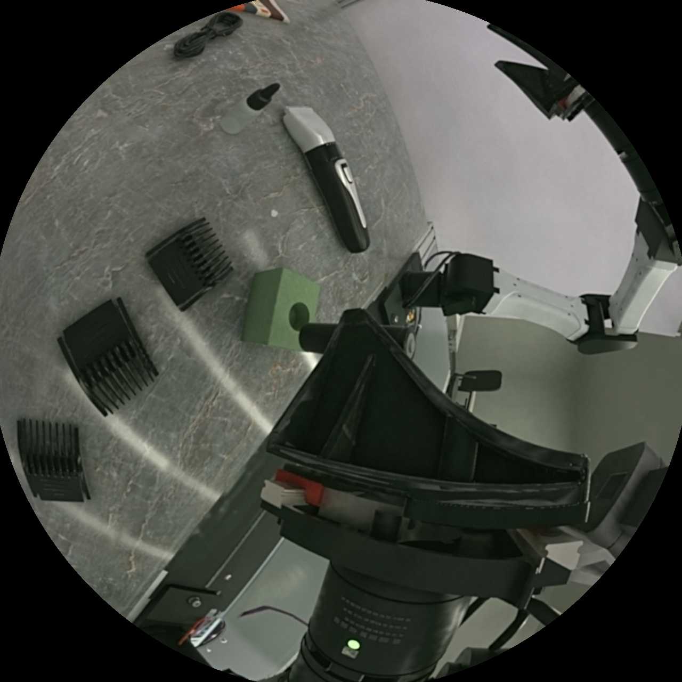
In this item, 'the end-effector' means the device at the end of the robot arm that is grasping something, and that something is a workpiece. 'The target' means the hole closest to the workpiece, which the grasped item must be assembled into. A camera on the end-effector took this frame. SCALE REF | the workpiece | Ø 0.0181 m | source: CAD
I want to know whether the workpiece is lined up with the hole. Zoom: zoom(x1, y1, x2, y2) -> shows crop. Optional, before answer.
zoom(250, 290, 350, 390)
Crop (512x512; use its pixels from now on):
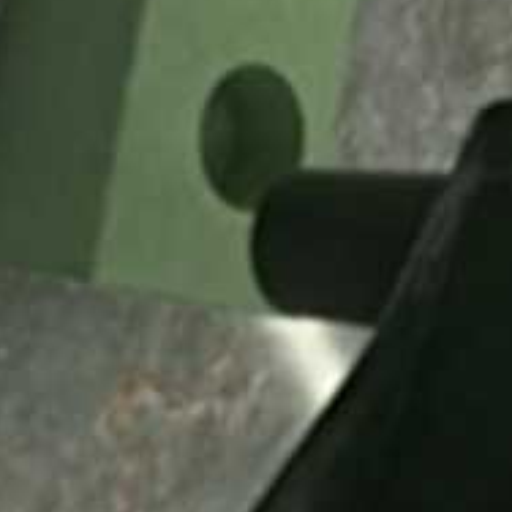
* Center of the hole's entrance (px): (254, 137)
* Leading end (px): (297, 242)
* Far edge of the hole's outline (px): (306, 143)
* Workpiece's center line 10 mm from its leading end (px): (361, 247)
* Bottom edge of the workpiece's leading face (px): (293, 318)
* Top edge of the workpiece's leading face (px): (301, 166)
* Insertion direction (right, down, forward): [-0.81, -0.08, 0.58]
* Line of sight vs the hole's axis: 44°
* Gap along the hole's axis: 20.9 mm
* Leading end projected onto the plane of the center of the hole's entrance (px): (182, 231)
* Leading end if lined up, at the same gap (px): (369, 140)
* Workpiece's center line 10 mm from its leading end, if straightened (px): (360, 248)

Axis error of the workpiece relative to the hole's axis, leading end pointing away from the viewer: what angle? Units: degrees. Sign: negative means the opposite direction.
-1

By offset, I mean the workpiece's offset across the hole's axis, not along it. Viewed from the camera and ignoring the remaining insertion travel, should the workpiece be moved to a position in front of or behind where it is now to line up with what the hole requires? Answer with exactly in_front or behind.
behind

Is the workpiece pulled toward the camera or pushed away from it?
pulled

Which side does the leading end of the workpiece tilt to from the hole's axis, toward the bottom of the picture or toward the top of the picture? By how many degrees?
Down, 1°
